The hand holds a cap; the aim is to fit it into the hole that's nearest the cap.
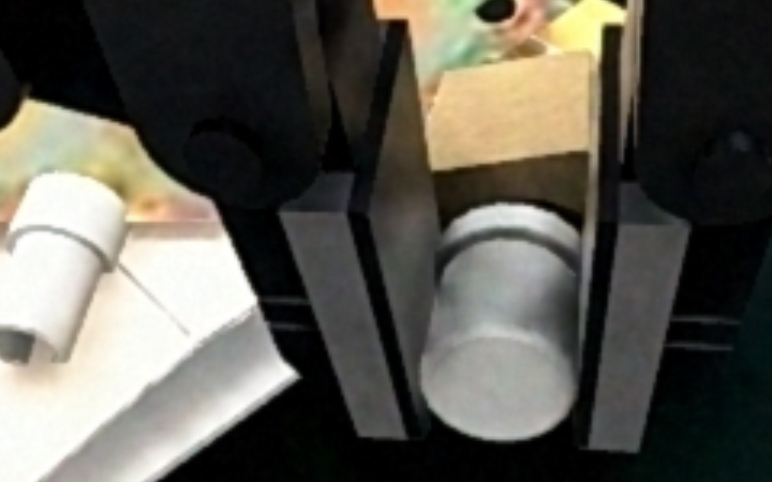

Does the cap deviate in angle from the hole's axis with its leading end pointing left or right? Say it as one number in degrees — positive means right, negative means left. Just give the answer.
0.5

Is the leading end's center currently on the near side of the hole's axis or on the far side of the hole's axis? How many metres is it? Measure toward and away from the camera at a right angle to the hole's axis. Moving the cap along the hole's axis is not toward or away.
0.0030 m to the near side

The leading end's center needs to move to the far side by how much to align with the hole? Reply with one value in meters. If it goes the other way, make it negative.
0.0030

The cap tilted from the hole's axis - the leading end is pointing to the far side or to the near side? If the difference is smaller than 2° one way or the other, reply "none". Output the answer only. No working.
none

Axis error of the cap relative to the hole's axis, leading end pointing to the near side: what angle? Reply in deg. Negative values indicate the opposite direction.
0.8
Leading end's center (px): (512, 273)
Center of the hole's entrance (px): (526, 282)
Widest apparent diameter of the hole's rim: 192 px
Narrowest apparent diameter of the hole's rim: 155 px
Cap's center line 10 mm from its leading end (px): (505, 330)
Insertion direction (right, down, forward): [0.08, -0.65, 0.76]
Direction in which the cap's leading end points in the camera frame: [0.09, -0.66, 0.75]
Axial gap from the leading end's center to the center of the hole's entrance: 0.0029 m
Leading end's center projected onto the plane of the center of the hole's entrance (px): (514, 258)
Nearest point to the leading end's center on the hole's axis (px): (525, 296)
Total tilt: 0.9°
